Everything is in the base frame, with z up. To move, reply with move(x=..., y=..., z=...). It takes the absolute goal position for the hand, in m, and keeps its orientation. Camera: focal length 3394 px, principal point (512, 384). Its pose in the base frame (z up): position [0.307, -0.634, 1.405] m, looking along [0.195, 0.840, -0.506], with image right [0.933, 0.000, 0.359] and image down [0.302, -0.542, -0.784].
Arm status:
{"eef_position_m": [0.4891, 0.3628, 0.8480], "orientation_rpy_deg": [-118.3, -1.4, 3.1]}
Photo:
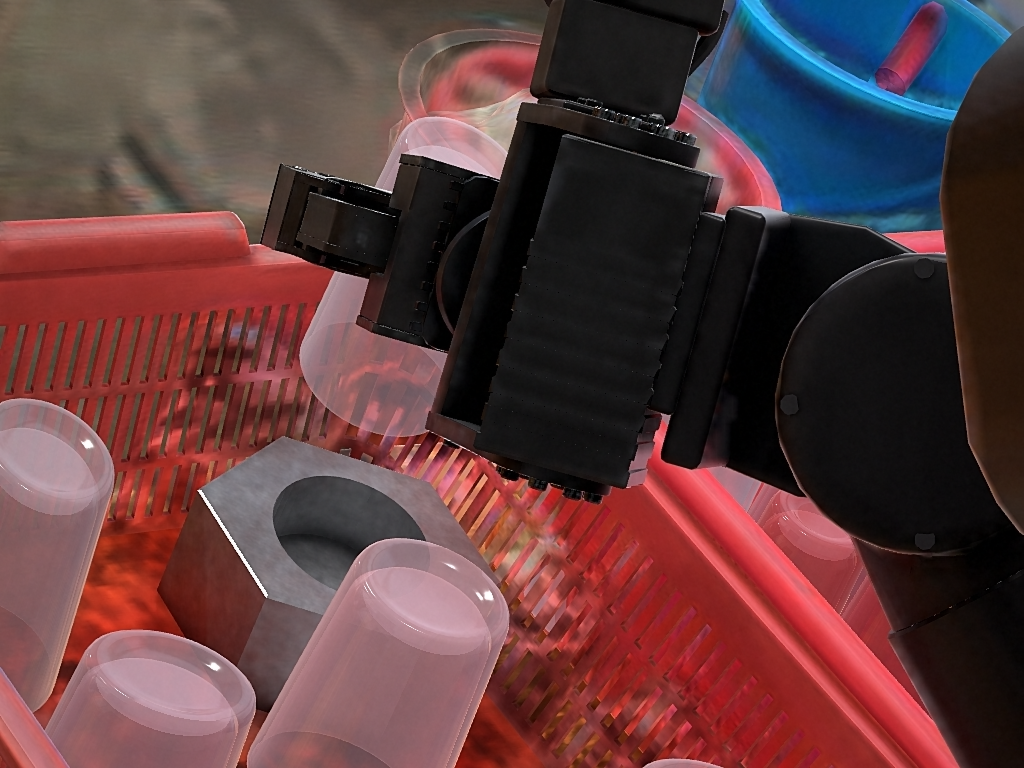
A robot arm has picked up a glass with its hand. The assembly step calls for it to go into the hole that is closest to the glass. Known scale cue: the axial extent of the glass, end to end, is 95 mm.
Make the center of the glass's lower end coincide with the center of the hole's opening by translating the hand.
move(x=0.5001, y=0.3436, z=0.7954)
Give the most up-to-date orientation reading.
[-118.3, -1.4, 3.1]
